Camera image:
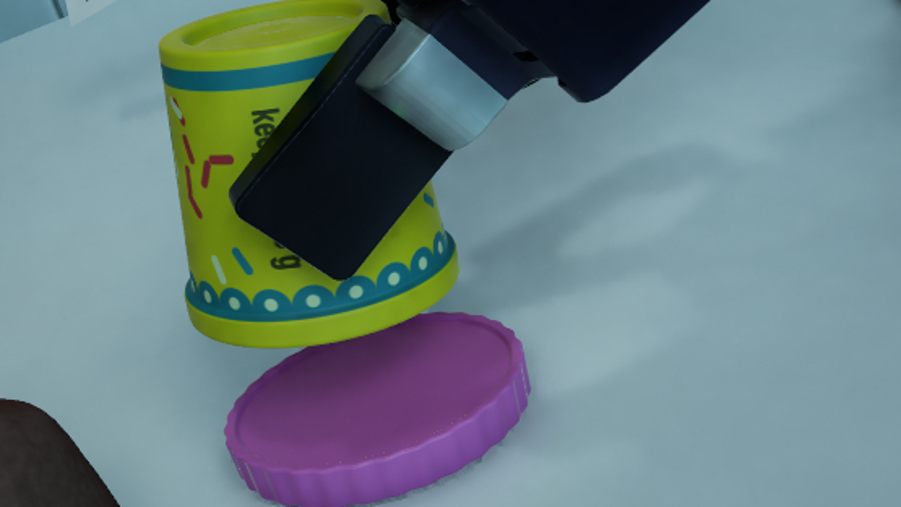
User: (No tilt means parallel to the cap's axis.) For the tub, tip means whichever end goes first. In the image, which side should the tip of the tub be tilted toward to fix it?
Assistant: Right
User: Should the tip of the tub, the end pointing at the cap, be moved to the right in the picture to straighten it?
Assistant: Yes
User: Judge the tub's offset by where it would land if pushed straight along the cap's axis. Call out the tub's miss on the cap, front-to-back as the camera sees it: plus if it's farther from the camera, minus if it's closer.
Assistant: +8.6 mm
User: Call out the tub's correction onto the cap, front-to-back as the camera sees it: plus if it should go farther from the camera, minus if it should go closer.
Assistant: -8.6 mm
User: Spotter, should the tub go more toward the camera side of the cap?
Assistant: Yes
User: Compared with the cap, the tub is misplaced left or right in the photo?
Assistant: Left
